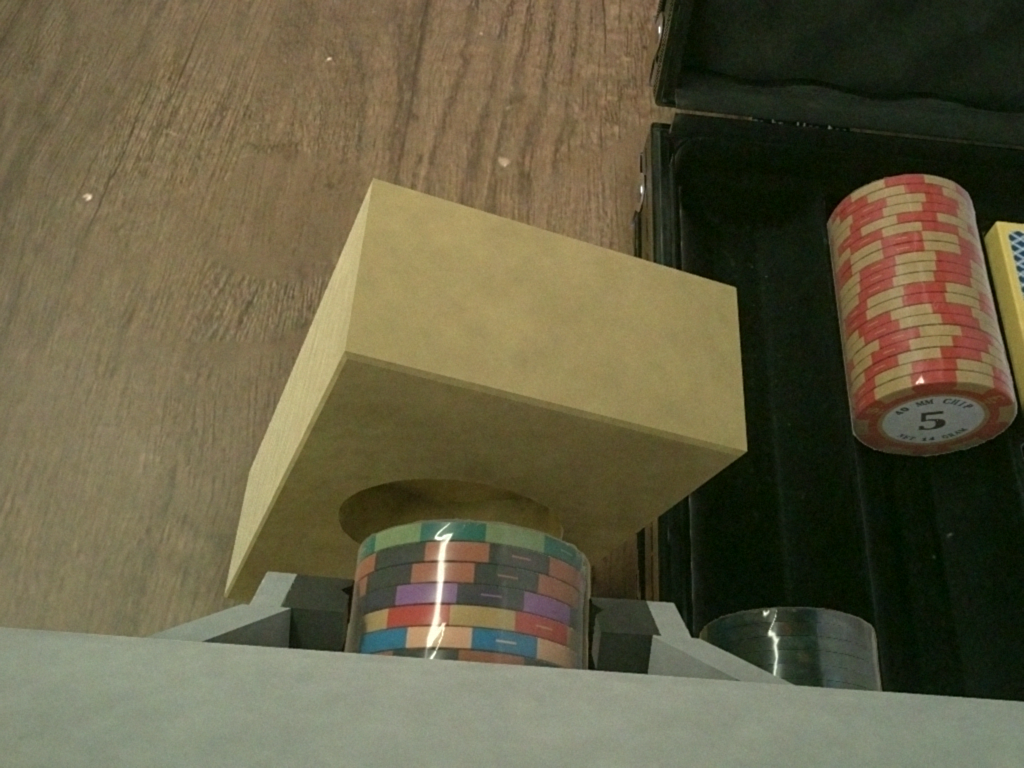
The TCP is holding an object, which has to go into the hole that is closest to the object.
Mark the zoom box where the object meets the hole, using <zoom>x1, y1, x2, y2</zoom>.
<zoom>160, 178, 750, 768</zoom>
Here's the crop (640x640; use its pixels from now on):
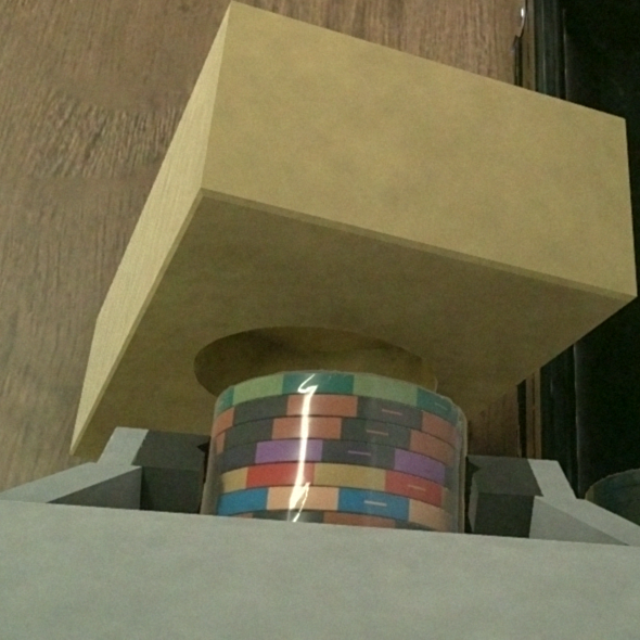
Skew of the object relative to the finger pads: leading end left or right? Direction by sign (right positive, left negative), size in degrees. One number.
0
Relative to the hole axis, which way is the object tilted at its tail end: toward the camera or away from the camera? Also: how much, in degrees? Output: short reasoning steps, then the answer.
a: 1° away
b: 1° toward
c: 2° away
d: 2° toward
Leading end at [341, 412]
10 mm back along its center line: [336, 473]
If it were straight, that would be at [336, 472]
The difference has a component of 0.8 px away from the camera
At about 2.02 px/mm, that's 0.8 / 2.02 = 0.4 mm
Its tail end leans asin(0.4 / 10) = 2° that way, so its leading end points toward the camera
Answer: c
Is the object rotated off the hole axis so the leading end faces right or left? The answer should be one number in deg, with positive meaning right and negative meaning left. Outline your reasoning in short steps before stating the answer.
Leading end at [341, 412]
10 mm back along its center line: [336, 473]
If it were straight, that would be at [336, 472]
The difference has a component of 0.2 px right
At about 6.3 px/mm, that's 0.2 / 6.3 = 0.0 mm
Its tail end leans asin(0.0 / 10) = 0° that way
Answer: 0
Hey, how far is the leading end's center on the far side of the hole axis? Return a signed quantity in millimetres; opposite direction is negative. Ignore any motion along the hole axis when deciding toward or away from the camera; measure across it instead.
-8.0
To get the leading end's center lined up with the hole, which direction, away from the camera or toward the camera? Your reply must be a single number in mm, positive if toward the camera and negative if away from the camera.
-8.0
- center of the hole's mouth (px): [316, 380]
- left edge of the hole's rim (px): [192, 370]
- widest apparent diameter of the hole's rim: 244 px
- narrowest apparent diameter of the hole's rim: 96 px
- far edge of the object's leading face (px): [336, 450]
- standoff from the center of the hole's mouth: 8.7 mm
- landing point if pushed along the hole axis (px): [345, 363]
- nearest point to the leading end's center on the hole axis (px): [311, 427]
